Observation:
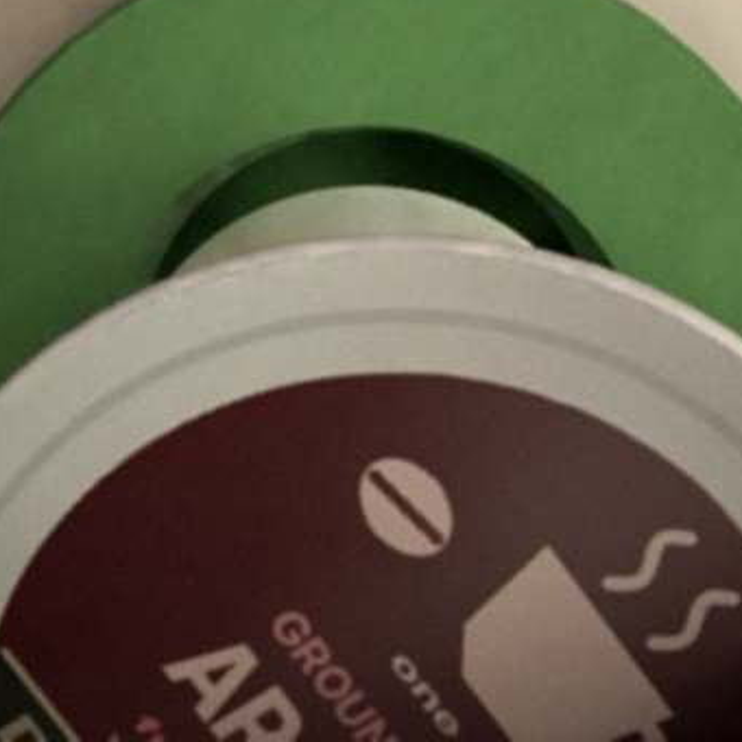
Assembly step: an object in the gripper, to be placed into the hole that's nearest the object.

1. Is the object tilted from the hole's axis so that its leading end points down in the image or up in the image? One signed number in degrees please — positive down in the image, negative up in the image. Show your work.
Leading end at (364, 419)
30 mm back along its center line: (382, 619)
If it were straight, that would be at (356, 516)
The difference has a component of 105.4 px down in the image
At about 18.03 px/mm, that's 105.4 / 18.03 = 5.8 mm
Its back end leans asin(5.8 / 30) = 11° that way, so its leading end points up in the image
So: -11
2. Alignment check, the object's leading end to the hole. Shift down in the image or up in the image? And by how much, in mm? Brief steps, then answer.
Leading end at (364, 419), hole at (363, 409)
Gap along the axis ≈ 3.8 mm
Pushed straight in, it lands at (364, 410)
Its miss has a component of 1.1 px down in the image
Scale that way ≈ 12.95 px/mm
Offset = 1.1 / 12.95 = 0.1 mm
So: 0.1 mm up
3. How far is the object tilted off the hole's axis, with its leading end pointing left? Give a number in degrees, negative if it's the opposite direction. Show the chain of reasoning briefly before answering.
Leading end at (364, 419)
30 mm back along its center line: (382, 619)
If it were straight, that would be at (356, 516)
The difference has a component of 26.8 px right
At about 18.31 px/mm, that's 26.8 / 18.31 = 1.5 mm
Its back end leans asin(1.5 / 30) = 3° that way, so its leading end points left
So: 3
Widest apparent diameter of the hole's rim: 572 px
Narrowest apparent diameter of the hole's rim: 558 px
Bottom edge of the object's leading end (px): (361, 639)
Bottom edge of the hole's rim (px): (362, 689)
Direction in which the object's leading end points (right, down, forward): [0.05, -0.24, 0.97]
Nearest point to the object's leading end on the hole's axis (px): (362, 418)
